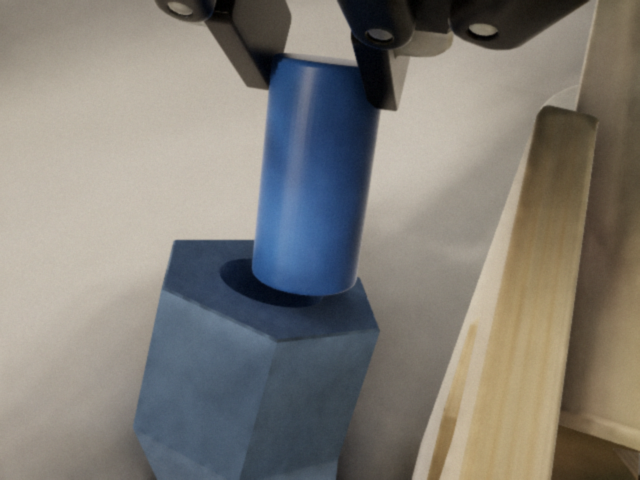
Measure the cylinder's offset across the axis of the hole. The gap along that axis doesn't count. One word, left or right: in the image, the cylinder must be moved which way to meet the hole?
left

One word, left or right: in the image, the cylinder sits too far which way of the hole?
right

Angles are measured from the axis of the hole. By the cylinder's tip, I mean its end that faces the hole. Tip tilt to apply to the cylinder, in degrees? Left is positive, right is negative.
+8.3°

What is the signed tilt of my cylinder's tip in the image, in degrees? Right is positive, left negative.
8.3°
